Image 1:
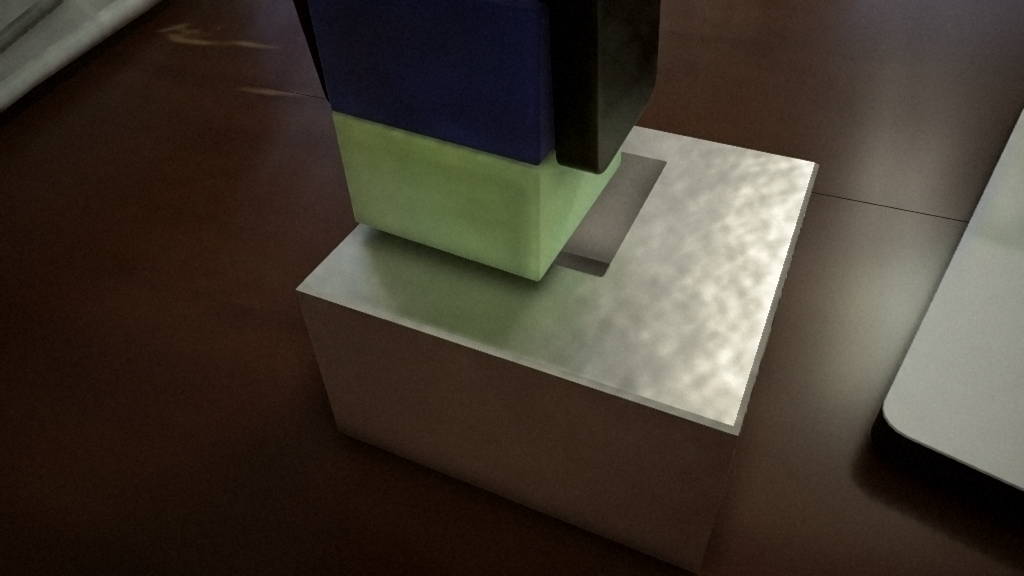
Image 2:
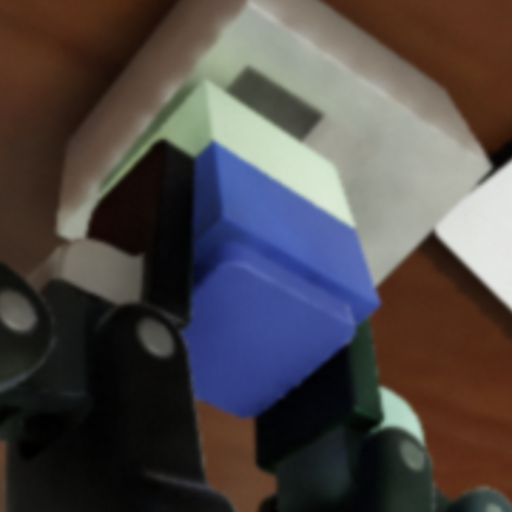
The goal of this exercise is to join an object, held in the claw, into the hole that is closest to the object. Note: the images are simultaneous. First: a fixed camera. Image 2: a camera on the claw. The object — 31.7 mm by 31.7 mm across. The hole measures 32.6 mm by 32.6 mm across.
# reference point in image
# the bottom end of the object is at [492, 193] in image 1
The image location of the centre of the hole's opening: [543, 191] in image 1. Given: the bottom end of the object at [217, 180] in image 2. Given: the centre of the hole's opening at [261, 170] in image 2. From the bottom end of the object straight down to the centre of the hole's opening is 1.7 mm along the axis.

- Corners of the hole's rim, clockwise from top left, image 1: [497, 124], [667, 161], [602, 277], [407, 223]
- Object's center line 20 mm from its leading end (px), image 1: [486, 80]
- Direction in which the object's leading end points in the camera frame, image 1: [0.03, 0.72, 0.69]
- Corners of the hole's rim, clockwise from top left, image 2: [247, 64], [379, 149], [274, 261], [142, 188]
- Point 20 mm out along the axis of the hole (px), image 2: [276, 233]
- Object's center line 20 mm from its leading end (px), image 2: [226, 248]
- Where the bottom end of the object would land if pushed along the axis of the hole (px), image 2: [216, 175]
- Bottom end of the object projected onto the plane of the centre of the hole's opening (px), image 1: [493, 201]
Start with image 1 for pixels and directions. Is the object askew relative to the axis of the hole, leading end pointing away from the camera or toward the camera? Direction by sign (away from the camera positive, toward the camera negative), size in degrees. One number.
1.3
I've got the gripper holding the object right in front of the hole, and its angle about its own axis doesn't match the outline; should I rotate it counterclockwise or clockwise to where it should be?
Rotate it 2.0° counterclockwise.
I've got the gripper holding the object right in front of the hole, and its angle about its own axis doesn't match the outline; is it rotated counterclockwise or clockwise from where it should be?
It's rotated 2.0° clockwise from where it should be.
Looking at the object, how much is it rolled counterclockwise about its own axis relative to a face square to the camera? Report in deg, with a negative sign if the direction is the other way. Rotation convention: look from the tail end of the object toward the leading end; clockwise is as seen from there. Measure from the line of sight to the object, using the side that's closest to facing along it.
-30.0
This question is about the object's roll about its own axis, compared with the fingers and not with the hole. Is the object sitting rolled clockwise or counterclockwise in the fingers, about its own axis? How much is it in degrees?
0.4° counterclockwise
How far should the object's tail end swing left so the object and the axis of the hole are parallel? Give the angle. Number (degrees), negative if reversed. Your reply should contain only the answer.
0.2
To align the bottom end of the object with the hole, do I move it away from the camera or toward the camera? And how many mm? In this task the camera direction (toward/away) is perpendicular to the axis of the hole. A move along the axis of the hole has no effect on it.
2.5 mm away
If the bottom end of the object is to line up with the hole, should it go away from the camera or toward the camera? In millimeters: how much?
2.5 mm away
